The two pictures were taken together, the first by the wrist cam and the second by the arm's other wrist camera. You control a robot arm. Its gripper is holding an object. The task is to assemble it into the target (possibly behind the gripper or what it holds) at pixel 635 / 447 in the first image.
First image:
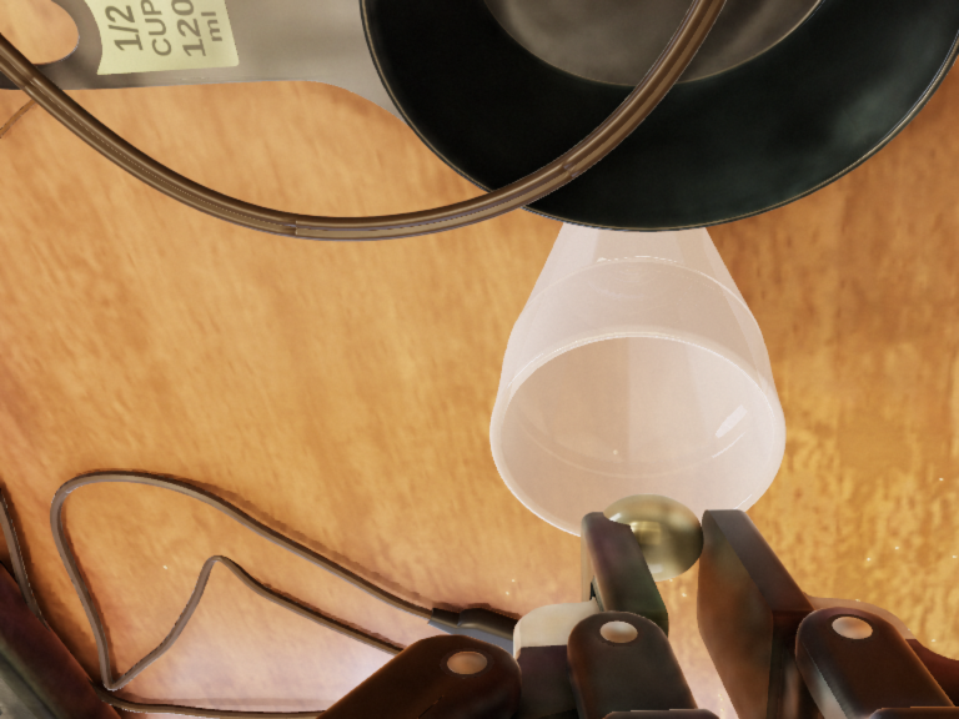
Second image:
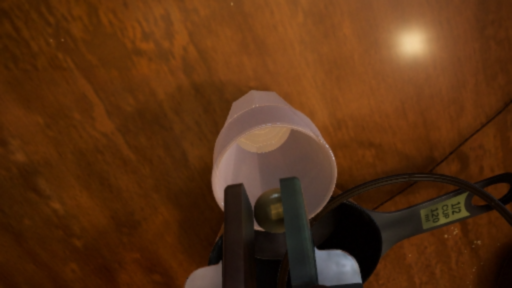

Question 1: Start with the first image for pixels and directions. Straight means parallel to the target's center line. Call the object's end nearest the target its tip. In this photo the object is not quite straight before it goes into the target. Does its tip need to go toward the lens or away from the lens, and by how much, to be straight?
Away from the lens, 4°
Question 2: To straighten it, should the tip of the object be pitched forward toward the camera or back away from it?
The tip should be pitched back away from the camera.
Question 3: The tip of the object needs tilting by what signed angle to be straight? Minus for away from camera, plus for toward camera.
-4°
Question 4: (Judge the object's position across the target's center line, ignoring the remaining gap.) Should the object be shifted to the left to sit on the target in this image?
Yes
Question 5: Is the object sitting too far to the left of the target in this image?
No
